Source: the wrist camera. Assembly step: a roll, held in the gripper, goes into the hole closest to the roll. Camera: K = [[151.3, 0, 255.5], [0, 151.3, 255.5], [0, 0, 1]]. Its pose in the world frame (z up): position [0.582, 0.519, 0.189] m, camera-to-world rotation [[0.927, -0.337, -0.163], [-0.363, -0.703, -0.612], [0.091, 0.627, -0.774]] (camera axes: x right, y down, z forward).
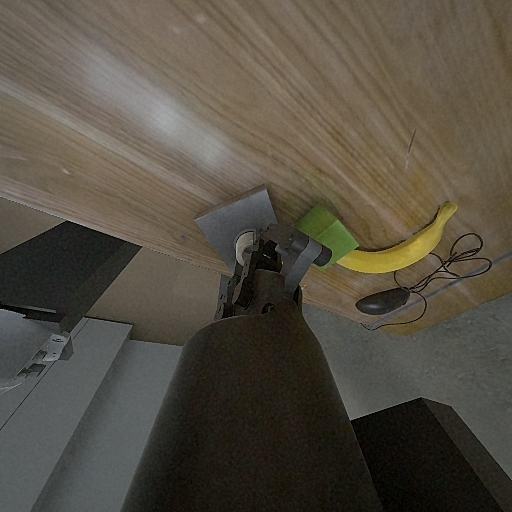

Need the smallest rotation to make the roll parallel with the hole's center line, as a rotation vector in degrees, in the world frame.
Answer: [4, -2, 0]
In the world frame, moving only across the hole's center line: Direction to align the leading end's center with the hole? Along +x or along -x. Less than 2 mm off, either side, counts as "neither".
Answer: neither
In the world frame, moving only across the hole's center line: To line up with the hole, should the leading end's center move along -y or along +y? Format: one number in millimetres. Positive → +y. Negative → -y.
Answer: -2
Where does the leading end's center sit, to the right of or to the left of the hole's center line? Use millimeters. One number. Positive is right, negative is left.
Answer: 0
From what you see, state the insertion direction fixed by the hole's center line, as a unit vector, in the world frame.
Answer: [0.00, 0.00, -1.00]
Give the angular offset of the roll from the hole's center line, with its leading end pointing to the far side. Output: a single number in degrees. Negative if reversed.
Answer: 5
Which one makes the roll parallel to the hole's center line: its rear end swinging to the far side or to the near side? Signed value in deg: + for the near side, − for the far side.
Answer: -5
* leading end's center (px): [251, 245]
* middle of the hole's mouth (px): [251, 244]
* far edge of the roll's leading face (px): [253, 257]
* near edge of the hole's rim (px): [249, 231]
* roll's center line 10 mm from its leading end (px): [252, 249]
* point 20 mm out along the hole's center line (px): [252, 253]
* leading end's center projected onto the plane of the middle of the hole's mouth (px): [251, 243]
